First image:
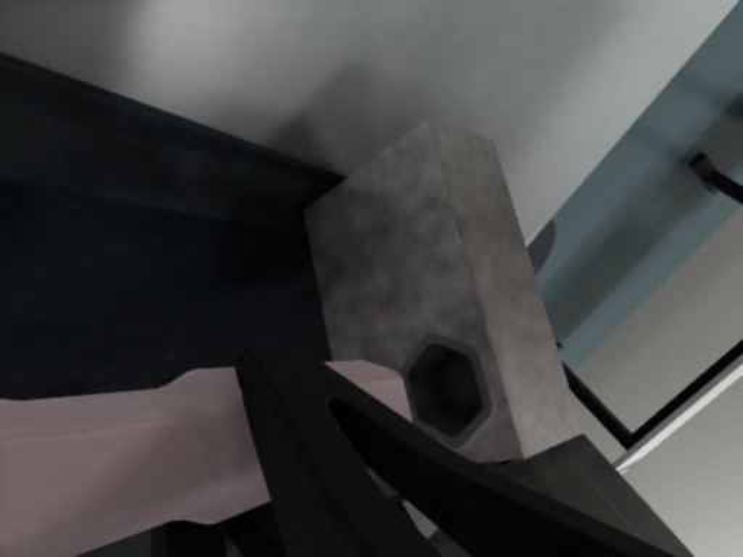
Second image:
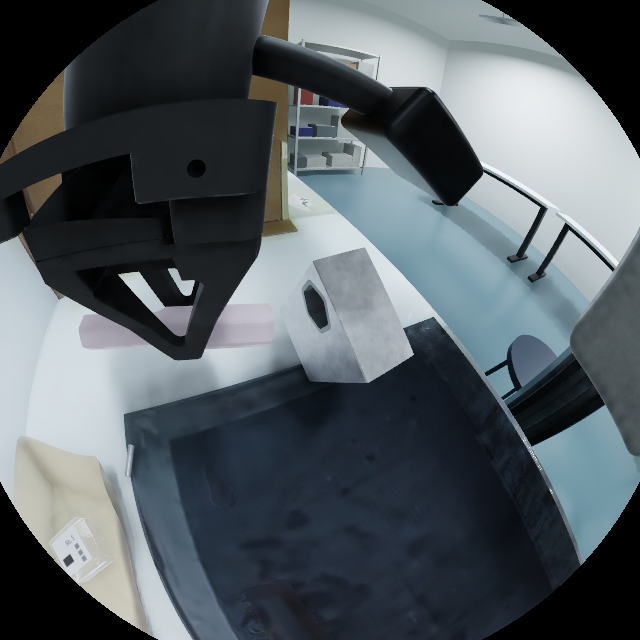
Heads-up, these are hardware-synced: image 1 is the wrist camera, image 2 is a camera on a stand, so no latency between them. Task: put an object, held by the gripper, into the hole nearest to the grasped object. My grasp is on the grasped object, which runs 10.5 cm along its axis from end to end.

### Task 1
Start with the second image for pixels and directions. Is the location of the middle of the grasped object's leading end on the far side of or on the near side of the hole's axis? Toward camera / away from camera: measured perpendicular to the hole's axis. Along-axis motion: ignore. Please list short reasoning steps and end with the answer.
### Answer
The second image: leading end at [271, 324], hole at [315, 307]
The first image: leading end at [372, 406], hole at [442, 389]
Let g be the gap along the axis, d the offset away from the second image's camera, and s the offset downward in the second image
s ≈ 0.4 mm
In the second image it looks 24.1 mm out along the axis: 0.92 g + 0.39 d = 24.1
In the first image it looks 0.6 mm across the axis (down is positive): -0.99 d - 0.13 s = 0.6
Solving: g = 26.5 mm, d = -0.7 mm
So: near side
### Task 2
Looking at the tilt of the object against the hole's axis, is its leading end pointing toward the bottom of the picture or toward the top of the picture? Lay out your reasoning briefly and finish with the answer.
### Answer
Leading end at [271, 324]
50 mm back along its center line: [174, 329]
If it were straight, that would be at [180, 360]
The difference has a component of 31.9 px toward the top of the picture
At about 2.04 px/mm, that's 31.9 / 2.04 = 15.6 mm
Its back end leans asin(15.6 / 50) = 18° that way, so its leading end points toward the bottom of the picture
So: down
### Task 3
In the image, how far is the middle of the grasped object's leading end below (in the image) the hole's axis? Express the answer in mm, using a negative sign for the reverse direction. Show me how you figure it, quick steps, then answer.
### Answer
Leading end at [271, 324], hole at [315, 307]
Gap along the axis ≈ 26.4 mm
Pushed straight in, it lands at [315, 307]
Its miss has a component of 0.8 px toward the bottom of the picture
Scale that way ≈ 1.83 px/mm
Offset = 0.8 / 1.83 = 0.4 mm
So: 0.4
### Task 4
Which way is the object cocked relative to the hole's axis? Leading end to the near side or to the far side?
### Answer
near side
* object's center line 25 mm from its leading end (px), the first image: [312, 419]
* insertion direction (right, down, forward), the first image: [0.73, 0.01, 0.69]
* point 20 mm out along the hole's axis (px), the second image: [282, 319]
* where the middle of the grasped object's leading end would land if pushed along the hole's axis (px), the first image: [441, 391]
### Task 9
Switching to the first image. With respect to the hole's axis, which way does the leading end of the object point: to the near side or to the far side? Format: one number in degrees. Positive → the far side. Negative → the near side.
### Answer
18
